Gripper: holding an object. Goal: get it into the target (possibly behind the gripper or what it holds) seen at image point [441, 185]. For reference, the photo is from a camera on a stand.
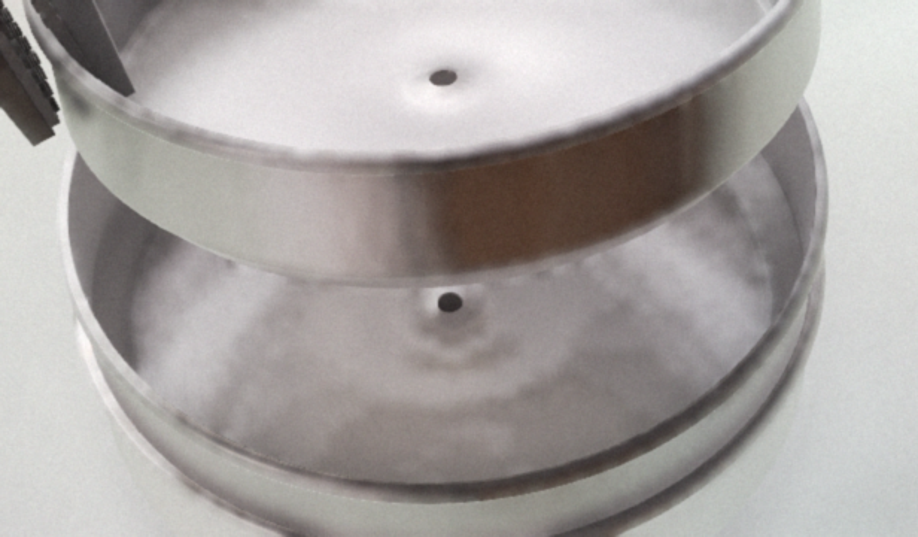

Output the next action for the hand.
Tilt the object's upper end 2.0 degrees right and 10.8 degrees to the near side, pivoting on its bottom. Move the object 2.1 mm left and 6.8 mm to the near side. Then slide it straight in.
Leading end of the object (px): (444, 85)
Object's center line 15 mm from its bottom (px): (436, 22)
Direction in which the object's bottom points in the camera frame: [0.09, 0.78, 0.62]
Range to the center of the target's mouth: 67.3 cm
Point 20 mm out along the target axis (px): (436, 117)
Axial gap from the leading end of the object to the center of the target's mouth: 21.8 mm
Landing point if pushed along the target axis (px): (449, 159)
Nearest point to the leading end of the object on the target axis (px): (435, 110)
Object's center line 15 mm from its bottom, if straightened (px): (440, 31)
